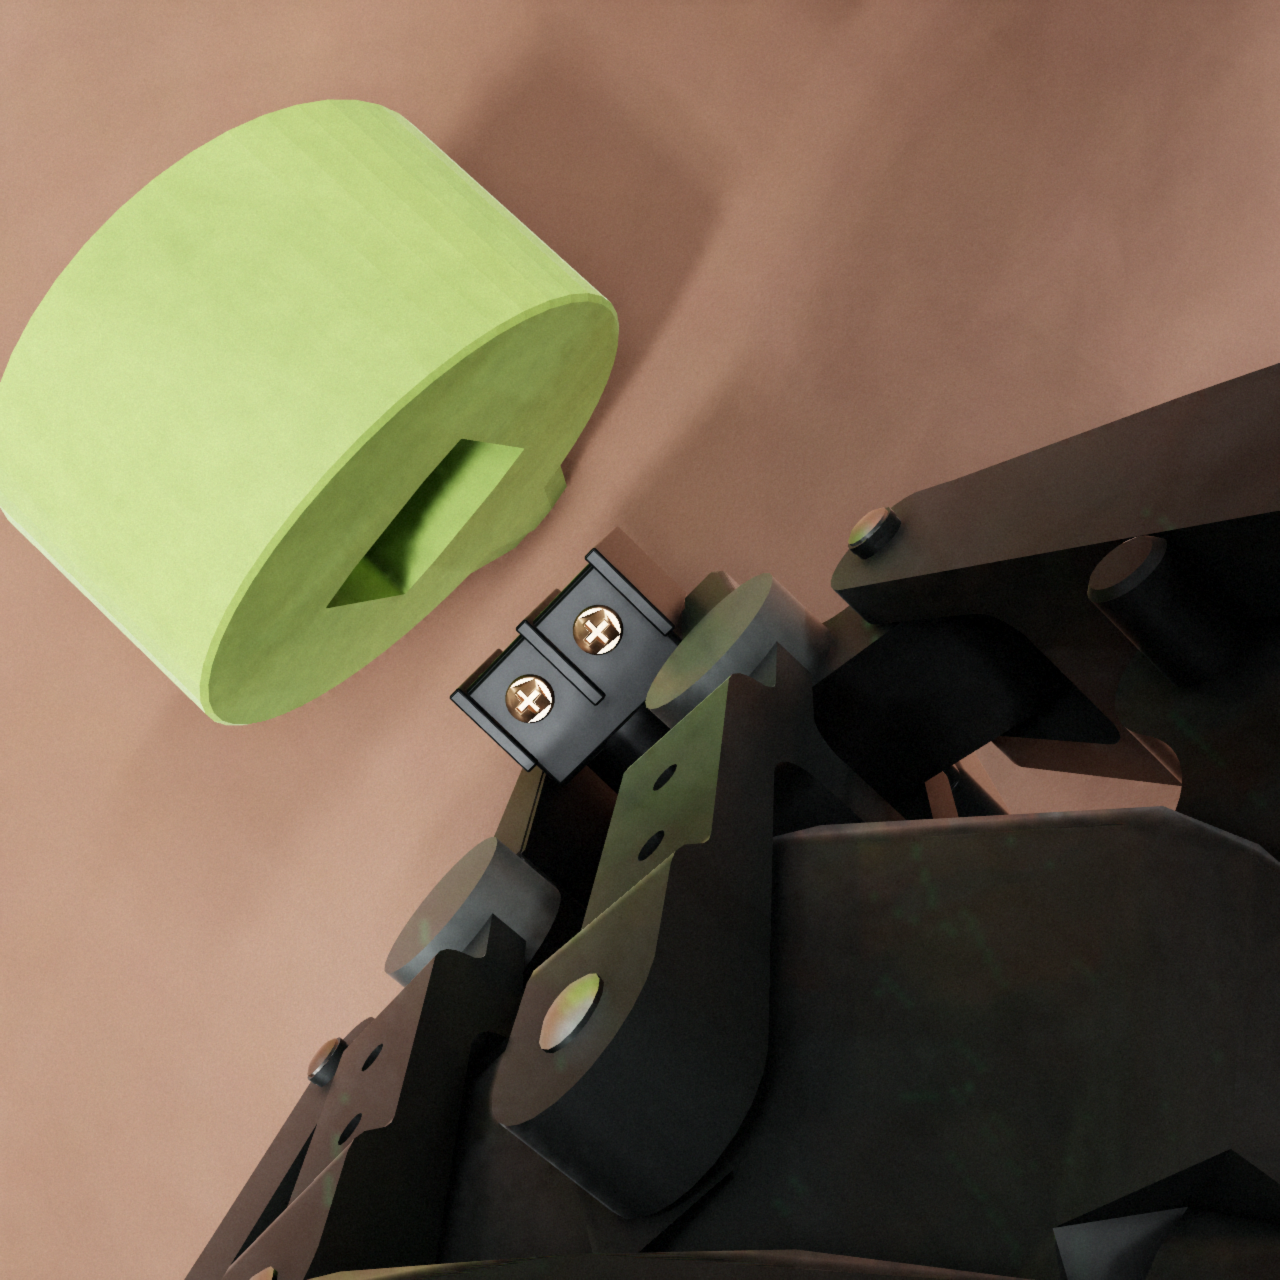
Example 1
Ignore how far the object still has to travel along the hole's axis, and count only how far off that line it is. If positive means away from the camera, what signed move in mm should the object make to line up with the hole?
+5.2 mm

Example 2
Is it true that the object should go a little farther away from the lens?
Yes

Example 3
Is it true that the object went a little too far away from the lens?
No

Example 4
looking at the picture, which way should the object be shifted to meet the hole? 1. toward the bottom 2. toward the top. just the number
1

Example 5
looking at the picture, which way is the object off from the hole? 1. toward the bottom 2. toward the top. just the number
2

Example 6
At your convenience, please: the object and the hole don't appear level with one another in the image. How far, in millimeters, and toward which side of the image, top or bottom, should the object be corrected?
Toward the bottom, 1.7 mm

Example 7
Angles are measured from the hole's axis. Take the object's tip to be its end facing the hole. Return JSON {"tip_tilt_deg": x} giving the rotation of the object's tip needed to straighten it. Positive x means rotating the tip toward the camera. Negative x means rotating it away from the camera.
{"tip_tilt_deg": -9}

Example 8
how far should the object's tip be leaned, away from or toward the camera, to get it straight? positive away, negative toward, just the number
+9°

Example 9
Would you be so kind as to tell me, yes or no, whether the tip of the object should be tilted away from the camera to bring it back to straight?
Yes
